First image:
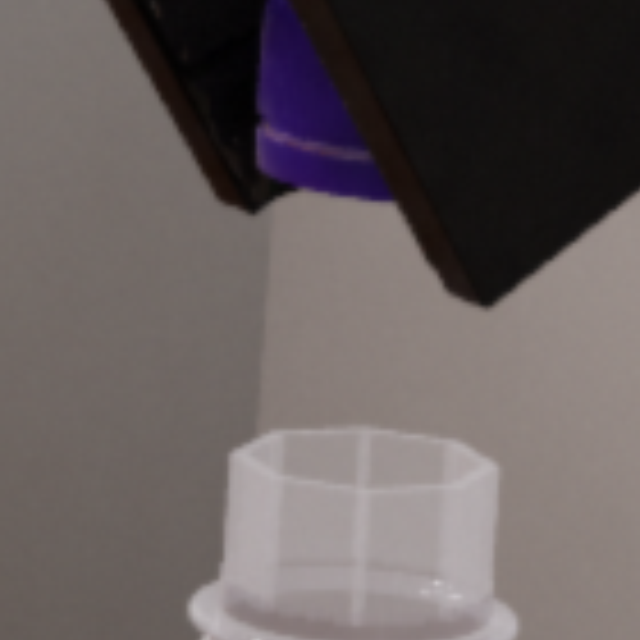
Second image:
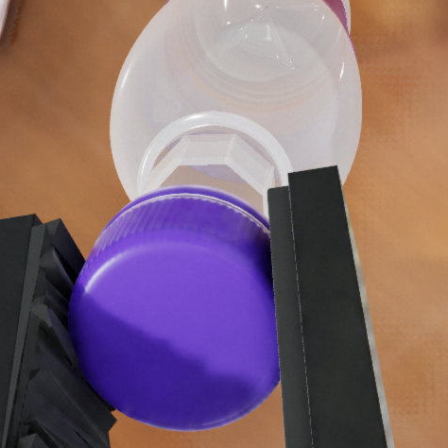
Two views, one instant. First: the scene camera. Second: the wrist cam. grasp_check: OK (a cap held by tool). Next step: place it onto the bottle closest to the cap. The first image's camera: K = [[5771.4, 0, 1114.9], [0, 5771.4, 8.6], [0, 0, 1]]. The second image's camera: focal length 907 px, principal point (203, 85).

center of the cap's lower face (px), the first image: (418, 171)
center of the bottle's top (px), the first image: (364, 458)
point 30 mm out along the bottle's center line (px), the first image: (388, 144)
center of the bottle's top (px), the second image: (206, 219)
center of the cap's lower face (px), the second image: (193, 278)
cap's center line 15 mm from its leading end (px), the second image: (178, 332)
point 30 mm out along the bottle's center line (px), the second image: (182, 301)
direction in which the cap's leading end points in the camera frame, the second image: [0.12, -0.27, 0.96]
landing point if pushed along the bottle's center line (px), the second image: (213, 206)
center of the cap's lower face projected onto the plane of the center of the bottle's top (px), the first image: (395, 461)

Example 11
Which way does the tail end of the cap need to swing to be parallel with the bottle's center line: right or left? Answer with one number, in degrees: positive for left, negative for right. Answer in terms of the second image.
0.2

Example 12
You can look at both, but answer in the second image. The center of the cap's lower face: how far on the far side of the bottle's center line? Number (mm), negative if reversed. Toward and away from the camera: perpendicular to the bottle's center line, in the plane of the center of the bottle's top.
-2.8

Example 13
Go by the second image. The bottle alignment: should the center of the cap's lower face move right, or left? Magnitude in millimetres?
left, 0.5 mm

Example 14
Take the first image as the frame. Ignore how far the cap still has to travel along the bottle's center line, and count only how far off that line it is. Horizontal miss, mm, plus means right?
2.9 mm

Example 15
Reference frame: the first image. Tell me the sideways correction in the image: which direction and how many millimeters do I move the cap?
Left, 2.9 mm
